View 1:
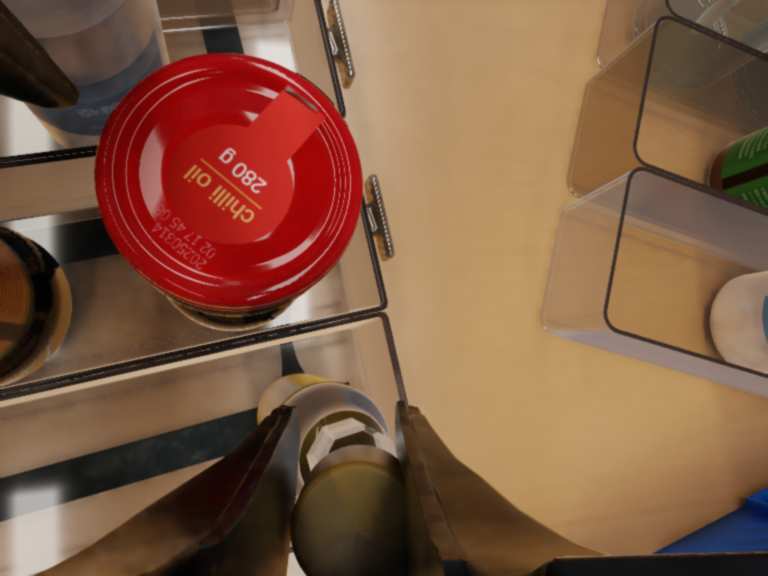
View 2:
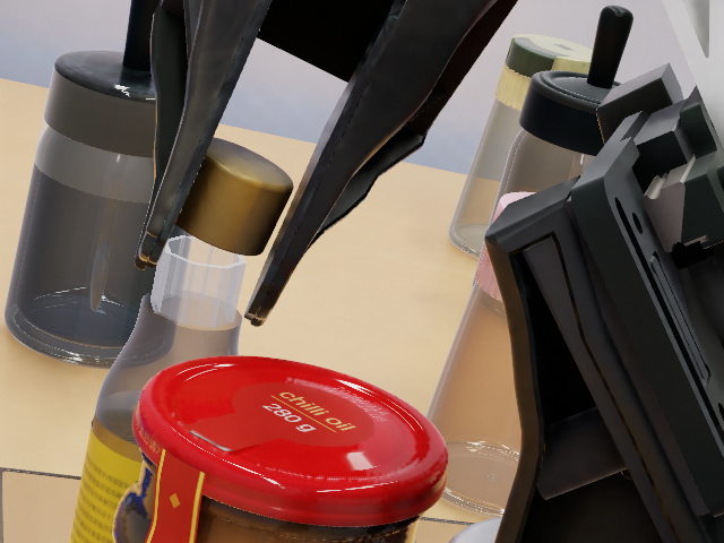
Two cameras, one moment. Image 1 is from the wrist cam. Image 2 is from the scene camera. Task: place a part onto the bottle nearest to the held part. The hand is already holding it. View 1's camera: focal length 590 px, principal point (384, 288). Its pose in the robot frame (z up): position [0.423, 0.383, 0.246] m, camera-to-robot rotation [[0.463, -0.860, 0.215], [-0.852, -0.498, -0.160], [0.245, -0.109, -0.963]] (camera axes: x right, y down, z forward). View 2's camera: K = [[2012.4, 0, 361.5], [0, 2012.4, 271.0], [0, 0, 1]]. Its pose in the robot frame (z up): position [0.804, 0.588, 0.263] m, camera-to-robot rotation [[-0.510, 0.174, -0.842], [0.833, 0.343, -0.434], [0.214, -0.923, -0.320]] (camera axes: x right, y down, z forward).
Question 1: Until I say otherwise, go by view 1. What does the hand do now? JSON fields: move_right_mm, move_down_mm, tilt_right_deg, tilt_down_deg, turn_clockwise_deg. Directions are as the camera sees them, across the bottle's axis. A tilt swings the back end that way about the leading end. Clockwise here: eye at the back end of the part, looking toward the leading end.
{"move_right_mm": 0.6, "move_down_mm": -7.0, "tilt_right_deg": 13, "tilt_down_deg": -2, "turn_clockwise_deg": 0}
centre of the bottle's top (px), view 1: (358, 469)
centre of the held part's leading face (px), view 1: (359, 503)
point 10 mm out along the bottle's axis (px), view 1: (368, 477)
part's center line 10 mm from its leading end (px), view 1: (358, 517)
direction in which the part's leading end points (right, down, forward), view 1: [-0.02, 0.07, 1.00]
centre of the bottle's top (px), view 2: (203, 251)
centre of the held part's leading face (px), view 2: (212, 229)
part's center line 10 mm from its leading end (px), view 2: (229, 193)
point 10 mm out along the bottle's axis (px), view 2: (211, 213)
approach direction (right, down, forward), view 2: [-0.21, 0.92, 0.32]
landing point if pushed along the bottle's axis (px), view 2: (209, 243)
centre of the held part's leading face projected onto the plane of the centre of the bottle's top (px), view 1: (356, 499)
